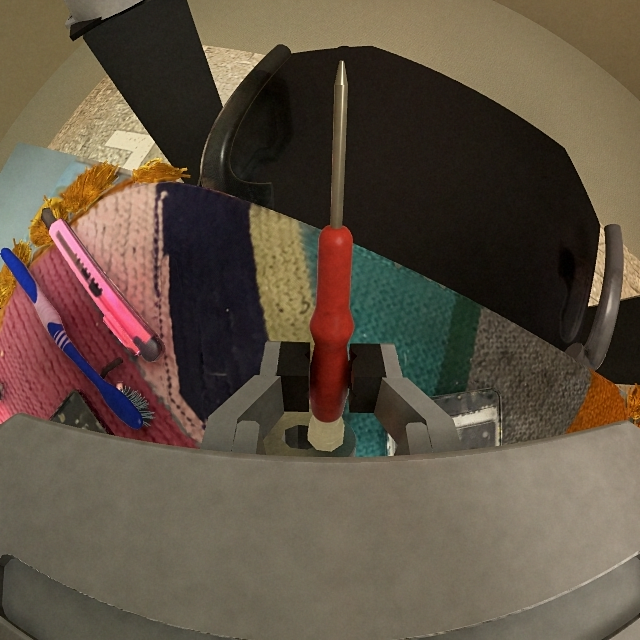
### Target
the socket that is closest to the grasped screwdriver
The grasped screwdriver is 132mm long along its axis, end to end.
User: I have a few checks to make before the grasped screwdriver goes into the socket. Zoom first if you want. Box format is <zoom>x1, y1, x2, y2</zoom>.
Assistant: <zoom>210, 260, 440, 490</zoom>
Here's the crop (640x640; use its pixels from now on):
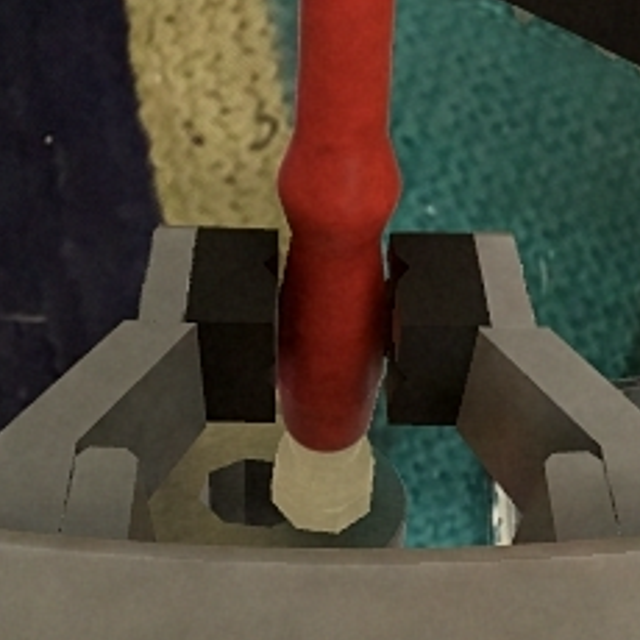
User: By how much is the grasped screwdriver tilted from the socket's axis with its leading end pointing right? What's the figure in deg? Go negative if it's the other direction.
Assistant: 0
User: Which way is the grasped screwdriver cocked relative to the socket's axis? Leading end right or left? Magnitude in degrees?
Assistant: 0 deg
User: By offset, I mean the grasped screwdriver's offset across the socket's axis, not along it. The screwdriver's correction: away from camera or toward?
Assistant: Away from the camera.
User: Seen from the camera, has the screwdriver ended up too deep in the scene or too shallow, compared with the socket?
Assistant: Too shallow
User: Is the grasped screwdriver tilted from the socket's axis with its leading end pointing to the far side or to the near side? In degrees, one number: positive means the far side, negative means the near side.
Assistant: 19
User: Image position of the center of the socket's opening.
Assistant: [257, 491]
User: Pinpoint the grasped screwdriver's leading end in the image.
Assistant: [322, 492]
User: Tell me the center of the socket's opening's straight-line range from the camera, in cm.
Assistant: 15.0 cm
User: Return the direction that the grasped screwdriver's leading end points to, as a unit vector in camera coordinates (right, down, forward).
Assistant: [-0.02, 0.81, 0.59]
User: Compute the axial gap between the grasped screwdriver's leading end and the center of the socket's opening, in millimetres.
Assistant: 4.9
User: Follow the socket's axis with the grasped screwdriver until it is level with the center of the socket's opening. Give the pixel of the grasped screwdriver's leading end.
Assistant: [321, 516]
